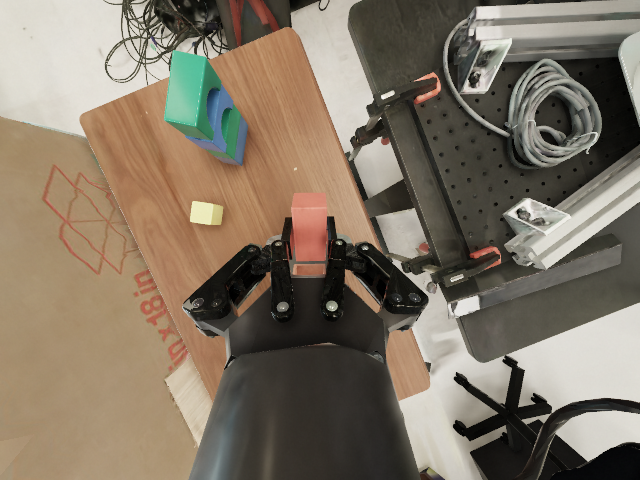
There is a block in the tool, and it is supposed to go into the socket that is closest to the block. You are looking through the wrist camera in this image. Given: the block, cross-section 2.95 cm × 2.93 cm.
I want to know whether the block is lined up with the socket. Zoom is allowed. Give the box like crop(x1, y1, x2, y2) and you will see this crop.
crop(260, 180, 390, 310)
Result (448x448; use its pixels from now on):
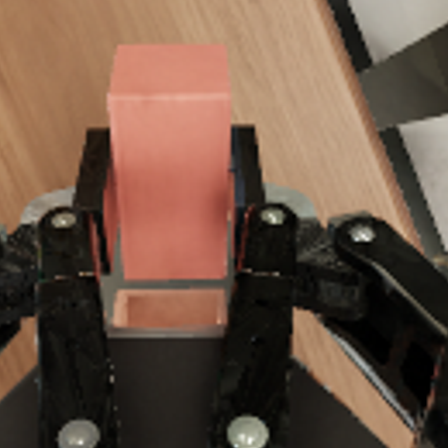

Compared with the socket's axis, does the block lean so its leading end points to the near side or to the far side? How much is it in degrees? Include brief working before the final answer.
Leading end at [175, 247]
50 mm back along its center line: [171, 102]
If it were straight, that would be at [170, 102]
The difference has a component of 0.3 px to the far side
At about 1.92 px/mm, that's 0.3 / 1.92 = 0.2 mm
Its tail end leans asin(0.2 / 50) = 0° that way
Answer: 0°

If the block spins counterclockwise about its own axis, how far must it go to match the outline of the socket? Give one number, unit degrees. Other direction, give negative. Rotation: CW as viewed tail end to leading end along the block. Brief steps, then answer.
Across its leading end, its midline runs from [127, 248] to [223, 246]
Matched to the socket, that would run from [127, 247] to [223, 247]
So it's rolled about 1° counterclockwise
Answer: -1

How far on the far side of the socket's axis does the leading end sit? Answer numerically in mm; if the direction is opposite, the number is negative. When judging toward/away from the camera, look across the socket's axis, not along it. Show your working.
Leading end at [175, 247], socket at [169, 330]
Gap along the axis ≈ 25.4 mm
Pushed straight in, it lands at [177, 305]
Its miss has a component of 24.7 px to the far side
Scale that way ≈ 2.32 px/mm
Offset = 24.7 / 2.32 = 10.6 mm
Answer: 10.6

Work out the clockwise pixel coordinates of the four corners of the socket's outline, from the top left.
[123, 294], [217, 293], [220, 370], [114, 371]

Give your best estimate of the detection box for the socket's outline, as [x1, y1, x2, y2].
[114, 293, 220, 371]

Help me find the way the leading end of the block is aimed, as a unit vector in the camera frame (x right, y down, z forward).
[-0.01, 0.79, 0.62]
